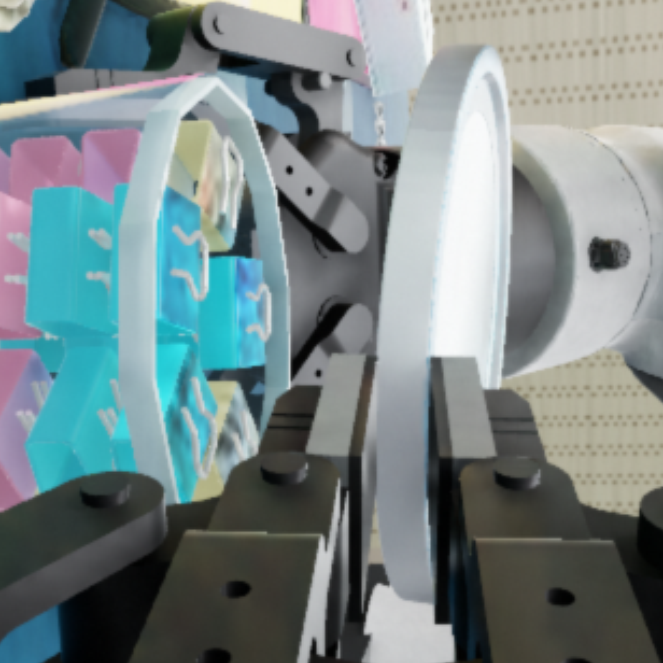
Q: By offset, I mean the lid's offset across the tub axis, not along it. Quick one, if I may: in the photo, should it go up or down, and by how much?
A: Up, 0.7 mm
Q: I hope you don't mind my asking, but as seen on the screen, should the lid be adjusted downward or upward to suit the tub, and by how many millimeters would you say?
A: Upward, 0.7 mm
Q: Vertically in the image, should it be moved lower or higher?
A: Higher
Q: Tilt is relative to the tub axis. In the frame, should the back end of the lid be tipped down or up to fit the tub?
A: up
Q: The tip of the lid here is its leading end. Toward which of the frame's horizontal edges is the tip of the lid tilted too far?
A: Toward the top edge
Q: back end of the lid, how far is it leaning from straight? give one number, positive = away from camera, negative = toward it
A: -4°
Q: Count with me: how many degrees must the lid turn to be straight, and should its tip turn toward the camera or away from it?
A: 4 degrees, toward the camera.
